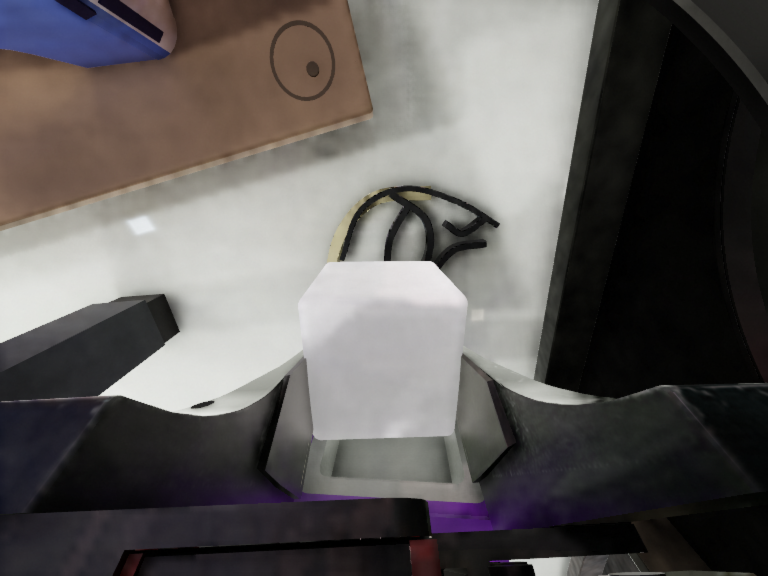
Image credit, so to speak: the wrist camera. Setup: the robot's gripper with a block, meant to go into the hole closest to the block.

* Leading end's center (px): [382, 393]
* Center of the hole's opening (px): [392, 419]
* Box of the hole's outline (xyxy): [317, 377, 466, 484]
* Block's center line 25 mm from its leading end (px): [382, 357]
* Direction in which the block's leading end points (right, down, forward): [0.00, 0.95, 0.32]
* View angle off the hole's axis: 42°
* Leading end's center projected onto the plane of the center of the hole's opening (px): [382, 411]

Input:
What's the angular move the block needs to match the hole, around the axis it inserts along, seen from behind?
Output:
5 degrees clockwise

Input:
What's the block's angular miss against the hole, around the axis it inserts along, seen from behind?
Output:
5 degrees counterclockwise

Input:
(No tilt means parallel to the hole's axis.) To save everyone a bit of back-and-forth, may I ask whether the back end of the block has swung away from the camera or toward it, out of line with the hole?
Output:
Away

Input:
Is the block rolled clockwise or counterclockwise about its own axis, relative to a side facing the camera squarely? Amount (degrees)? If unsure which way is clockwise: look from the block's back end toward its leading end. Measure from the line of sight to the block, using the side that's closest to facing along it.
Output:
1° counterclockwise

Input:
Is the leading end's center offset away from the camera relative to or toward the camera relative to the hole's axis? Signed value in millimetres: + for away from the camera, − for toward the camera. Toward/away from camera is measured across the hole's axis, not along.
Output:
5.7

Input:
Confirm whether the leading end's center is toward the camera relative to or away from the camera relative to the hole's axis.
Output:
Away
